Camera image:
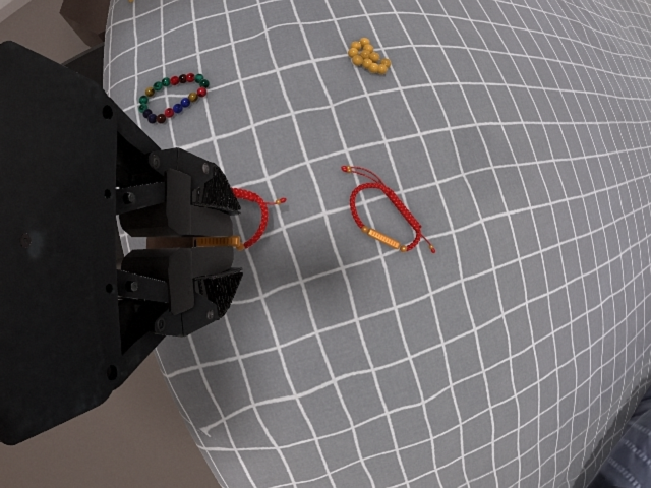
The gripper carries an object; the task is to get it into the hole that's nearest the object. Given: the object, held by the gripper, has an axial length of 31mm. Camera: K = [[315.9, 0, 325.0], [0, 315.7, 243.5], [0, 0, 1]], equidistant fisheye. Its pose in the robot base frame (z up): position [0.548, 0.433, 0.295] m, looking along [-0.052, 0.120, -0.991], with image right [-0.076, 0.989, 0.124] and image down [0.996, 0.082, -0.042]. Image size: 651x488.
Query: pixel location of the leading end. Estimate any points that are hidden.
[197, 241]

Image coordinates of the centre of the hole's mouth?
[195, 245]

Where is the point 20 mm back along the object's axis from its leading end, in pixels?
[224, 241]

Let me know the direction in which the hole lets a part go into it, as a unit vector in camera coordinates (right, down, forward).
[-0.99, 0.00, -0.12]

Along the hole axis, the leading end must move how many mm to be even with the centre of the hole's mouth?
2 mm

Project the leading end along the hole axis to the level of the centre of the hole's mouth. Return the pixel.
[195, 241]

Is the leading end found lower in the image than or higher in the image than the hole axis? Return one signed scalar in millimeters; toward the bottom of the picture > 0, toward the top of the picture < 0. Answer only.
-3

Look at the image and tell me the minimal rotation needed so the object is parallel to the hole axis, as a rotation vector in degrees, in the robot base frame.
[-11, -1, 0]

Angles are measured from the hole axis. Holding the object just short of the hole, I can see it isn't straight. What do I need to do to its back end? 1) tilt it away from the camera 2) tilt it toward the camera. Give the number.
1

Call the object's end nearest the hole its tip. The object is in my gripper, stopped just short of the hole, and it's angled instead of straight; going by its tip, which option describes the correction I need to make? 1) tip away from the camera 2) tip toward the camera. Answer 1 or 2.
2

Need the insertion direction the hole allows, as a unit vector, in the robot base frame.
[0.08, -1.00, 0.00]

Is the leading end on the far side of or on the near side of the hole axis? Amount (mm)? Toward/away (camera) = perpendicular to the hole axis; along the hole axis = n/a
Can't tell exactly from this view: somewhere between 4 mm to the near side and 7 mm to the far side. I'd look again from closer, or from another side.
